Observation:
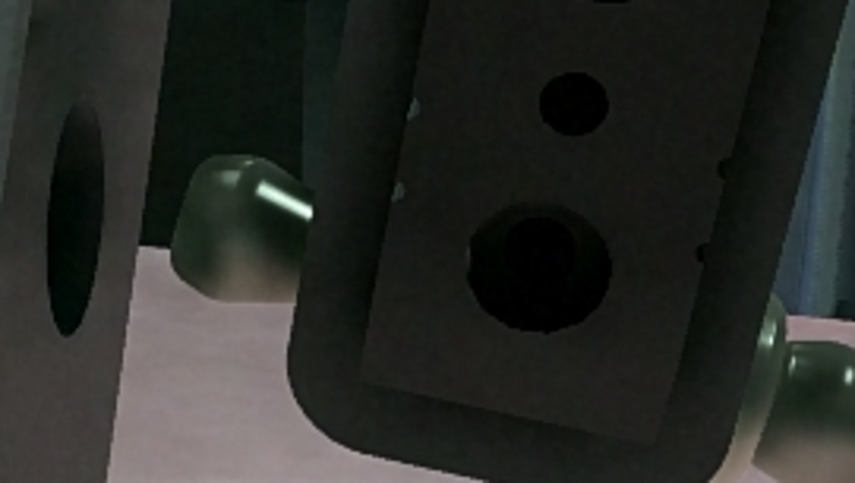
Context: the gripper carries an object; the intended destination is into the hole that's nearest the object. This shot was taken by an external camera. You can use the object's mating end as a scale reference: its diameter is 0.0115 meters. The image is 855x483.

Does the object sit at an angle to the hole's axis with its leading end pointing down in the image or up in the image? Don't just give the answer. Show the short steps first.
Leading end at [183, 212]
30 mm back along its center line: [719, 375]
If it were straight, that would be at [747, 253]
The difference has a component of 124.8 px down in the image
At about 18.93 px/mm, that's 124.8 / 18.93 = 6.6 mm
Its back end leans asin(6.6 / 30) = 13° that way, so its leading end points up in the image
Answer: up
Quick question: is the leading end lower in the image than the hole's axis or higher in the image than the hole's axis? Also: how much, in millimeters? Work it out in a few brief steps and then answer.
Leading end at [183, 212], hole at [76, 216]
Gap along the axis ≈ 5.6 mm
Pushed straight in, it lands at [84, 205]
Its miss has a component of 11.4 px up in the image
Scale that way ≈ 17.9 px/mm
Offset = 11.4 / 17.9 = 0.6 mm
Answer: 0.6 mm higher
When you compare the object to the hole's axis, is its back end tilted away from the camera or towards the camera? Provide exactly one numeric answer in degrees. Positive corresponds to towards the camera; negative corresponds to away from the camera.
-6
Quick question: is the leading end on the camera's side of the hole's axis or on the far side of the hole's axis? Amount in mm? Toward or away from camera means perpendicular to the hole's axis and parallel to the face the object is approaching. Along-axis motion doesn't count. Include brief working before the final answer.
Leading end at [183, 212], hole at [76, 216]
Gap along the axis ≈ 5.6 mm
Pushed straight in, it lands at [84, 205]
Its miss has a component of 7.3 px away from the camera
Scale that way ≈ 4.09 px/mm
Offset = 7.3 / 4.09 = 1.8 mm
Answer: 1.8 mm to the far side
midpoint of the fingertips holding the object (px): [529, 253]
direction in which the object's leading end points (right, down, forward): [-0.94, -0.29, 0.16]
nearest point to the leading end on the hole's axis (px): [176, 223]
